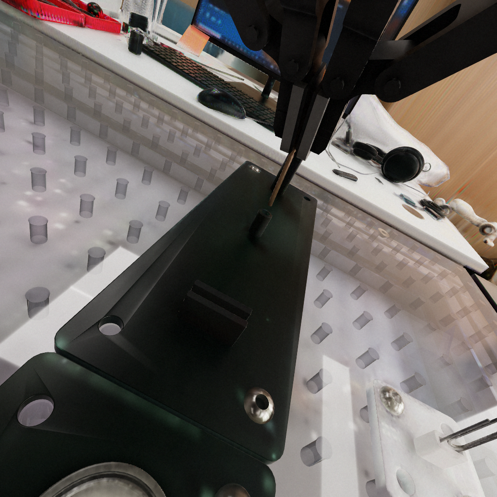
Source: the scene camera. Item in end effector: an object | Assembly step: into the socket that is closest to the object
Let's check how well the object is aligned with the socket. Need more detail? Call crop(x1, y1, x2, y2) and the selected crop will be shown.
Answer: crop(230, 150, 330, 250)
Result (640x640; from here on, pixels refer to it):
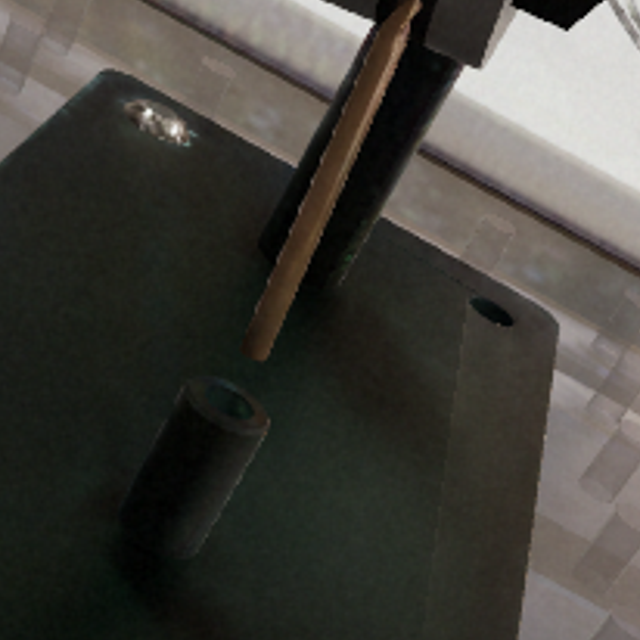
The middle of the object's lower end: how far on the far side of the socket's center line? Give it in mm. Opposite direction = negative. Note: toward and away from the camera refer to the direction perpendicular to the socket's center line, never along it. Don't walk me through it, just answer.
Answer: 6.4
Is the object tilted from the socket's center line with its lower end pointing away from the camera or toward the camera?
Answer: toward
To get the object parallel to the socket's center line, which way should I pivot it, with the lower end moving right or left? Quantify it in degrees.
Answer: left, 5 deg
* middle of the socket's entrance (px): [229, 402]
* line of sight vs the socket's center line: 64 deg
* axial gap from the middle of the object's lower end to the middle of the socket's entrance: 1.7 mm
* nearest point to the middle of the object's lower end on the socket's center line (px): [238, 385]
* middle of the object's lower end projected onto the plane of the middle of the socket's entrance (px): [242, 372]
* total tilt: 15 deg
